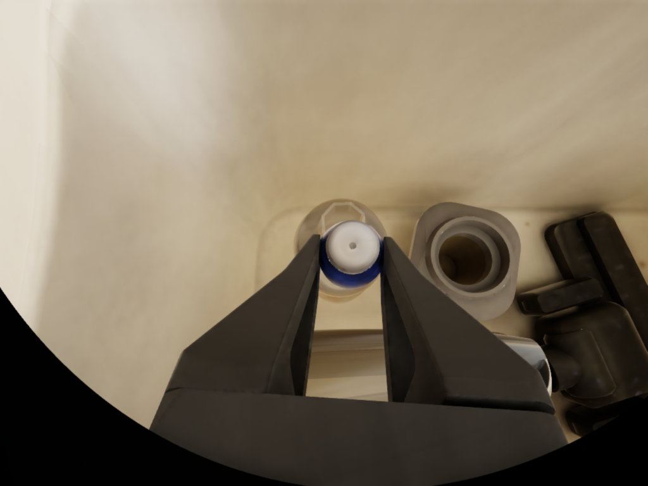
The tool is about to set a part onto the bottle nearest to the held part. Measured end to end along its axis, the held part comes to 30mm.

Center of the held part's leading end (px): (350, 258)
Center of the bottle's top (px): (343, 222)
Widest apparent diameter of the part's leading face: 62 px
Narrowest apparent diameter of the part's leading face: 61 px
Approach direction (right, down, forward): [0.03, 0.21, 0.98]
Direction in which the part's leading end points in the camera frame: [0.05, 0.18, 0.98]
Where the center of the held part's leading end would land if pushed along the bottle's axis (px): (349, 259)
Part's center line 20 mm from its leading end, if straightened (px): (353, 248)

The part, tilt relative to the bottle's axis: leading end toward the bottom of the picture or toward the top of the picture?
Up

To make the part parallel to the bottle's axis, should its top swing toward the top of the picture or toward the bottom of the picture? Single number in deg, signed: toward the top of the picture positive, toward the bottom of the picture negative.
2

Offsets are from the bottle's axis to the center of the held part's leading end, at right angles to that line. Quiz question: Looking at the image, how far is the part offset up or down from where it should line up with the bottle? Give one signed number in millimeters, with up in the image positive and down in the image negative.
-17 mm

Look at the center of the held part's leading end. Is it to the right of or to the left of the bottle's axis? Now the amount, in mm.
3 mm right

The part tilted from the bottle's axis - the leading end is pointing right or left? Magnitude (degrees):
2 deg right
